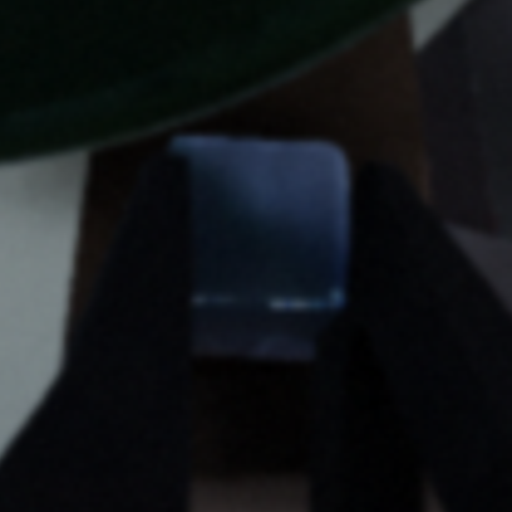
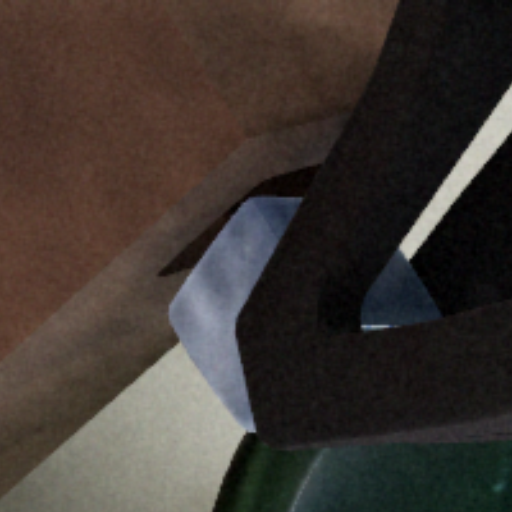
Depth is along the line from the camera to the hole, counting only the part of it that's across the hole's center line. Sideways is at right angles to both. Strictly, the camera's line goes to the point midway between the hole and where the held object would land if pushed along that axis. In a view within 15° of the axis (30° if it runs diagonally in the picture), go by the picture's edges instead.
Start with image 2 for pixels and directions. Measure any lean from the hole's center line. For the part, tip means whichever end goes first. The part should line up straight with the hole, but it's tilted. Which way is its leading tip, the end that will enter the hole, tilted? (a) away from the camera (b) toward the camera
a

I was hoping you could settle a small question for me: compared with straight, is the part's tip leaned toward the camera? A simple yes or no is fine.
No

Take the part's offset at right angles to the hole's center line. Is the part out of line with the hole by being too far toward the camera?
Yes

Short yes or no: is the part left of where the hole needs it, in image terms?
Yes
